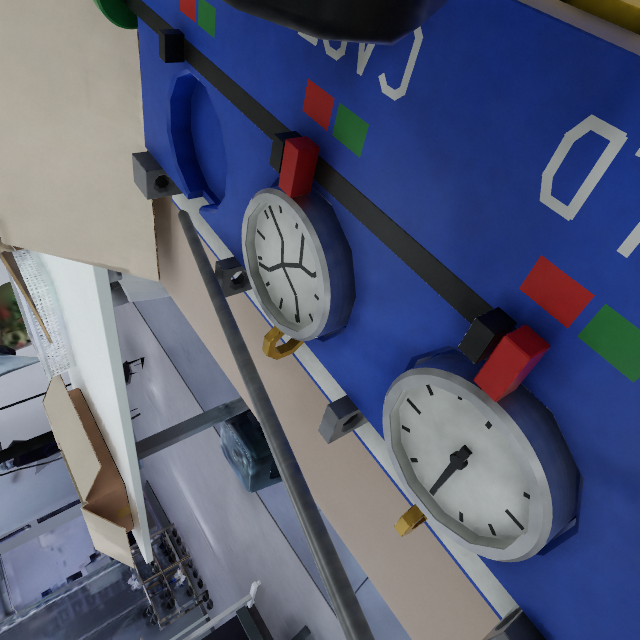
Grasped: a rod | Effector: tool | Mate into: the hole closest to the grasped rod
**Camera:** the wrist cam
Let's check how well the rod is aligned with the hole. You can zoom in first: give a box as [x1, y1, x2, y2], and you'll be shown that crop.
[110, 160, 230, 280]
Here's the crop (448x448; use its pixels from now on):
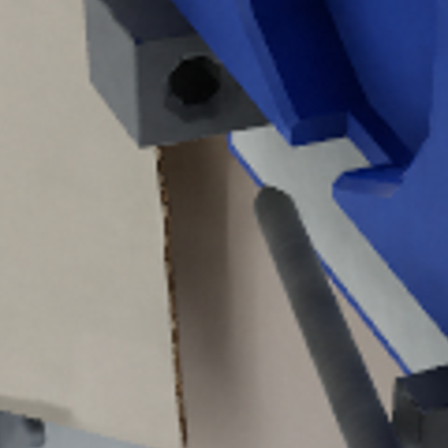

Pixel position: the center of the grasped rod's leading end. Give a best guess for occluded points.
(266, 190)

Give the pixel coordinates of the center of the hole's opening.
(200, 86)

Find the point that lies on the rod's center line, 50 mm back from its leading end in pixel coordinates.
(353, 398)

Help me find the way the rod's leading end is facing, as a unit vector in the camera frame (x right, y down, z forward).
[-0.38, -0.59, 0.71]

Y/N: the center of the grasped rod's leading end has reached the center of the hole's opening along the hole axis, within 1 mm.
No

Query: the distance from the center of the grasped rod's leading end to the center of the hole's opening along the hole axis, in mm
12.4 mm

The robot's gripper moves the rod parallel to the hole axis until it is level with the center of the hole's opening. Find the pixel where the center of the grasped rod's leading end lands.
(224, 136)

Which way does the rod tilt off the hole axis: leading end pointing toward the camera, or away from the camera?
Away

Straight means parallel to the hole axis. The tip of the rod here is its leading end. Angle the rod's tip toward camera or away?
toward

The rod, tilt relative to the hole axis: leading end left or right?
Right

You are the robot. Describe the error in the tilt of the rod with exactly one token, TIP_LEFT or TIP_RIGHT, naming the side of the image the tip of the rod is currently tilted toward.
TIP_RIGHT

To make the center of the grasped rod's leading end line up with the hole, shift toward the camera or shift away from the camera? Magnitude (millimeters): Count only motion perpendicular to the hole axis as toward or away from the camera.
Toward, 8.1 mm

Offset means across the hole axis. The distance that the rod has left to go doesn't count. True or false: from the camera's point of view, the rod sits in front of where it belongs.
False

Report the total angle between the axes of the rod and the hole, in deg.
18°
